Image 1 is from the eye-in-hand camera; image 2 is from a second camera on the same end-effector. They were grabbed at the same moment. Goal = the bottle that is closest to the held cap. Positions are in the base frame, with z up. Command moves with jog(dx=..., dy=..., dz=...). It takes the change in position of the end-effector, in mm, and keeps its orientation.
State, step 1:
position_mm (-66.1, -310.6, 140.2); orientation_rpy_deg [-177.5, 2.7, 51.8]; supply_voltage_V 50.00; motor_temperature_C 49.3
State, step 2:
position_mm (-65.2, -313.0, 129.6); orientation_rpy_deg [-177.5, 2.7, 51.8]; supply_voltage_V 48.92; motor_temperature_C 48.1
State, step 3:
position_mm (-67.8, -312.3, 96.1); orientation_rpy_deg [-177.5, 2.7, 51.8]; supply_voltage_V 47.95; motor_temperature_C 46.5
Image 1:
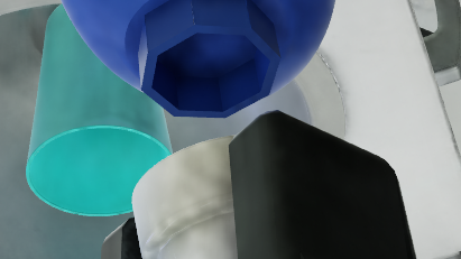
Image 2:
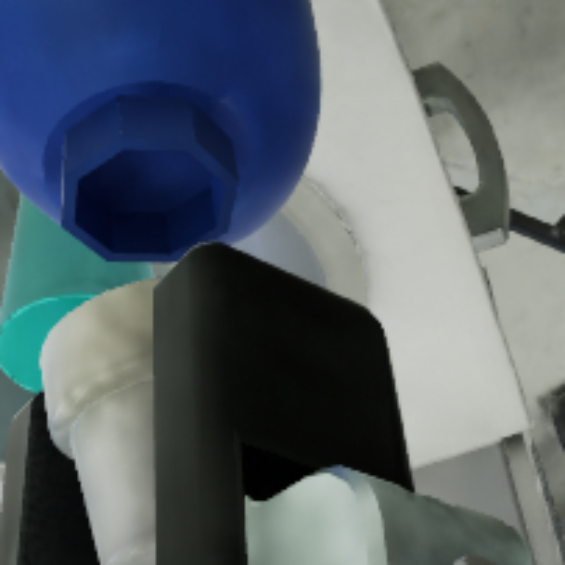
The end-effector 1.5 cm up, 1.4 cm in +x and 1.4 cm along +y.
jog(dx=14.0, dy=14.0, dz=15.0)
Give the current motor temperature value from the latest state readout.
46.5 C
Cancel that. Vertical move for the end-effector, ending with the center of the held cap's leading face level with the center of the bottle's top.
jog(dx=0.0, dy=0.0, dz=-15.4)
